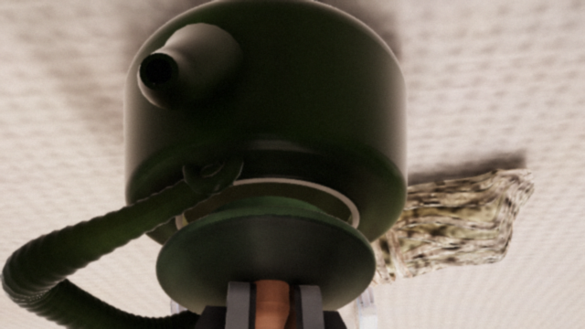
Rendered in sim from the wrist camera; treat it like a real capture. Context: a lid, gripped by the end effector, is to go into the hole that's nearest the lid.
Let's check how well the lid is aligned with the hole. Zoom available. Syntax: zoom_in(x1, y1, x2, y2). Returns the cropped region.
zoom_in(80, 19, 390, 329)
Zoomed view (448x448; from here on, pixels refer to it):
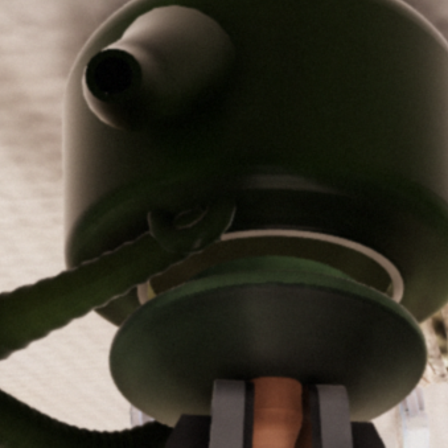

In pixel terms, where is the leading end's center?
[269, 318]

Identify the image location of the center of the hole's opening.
[271, 299]

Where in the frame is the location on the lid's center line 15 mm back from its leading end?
[270, 384]

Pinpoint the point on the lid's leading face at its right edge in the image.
[370, 316]

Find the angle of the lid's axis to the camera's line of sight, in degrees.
56.7

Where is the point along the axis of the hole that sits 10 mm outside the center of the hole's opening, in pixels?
[272, 343]

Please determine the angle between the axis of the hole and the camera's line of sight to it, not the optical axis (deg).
64.2

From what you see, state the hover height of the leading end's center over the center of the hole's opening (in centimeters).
0.56

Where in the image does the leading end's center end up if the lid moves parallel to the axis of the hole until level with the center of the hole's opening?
[269, 293]

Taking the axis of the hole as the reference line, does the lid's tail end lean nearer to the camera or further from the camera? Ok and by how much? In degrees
9.1° nearer

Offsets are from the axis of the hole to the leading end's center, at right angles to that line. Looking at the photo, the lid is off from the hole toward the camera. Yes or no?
Yes

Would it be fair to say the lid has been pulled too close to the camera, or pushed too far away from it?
pulled
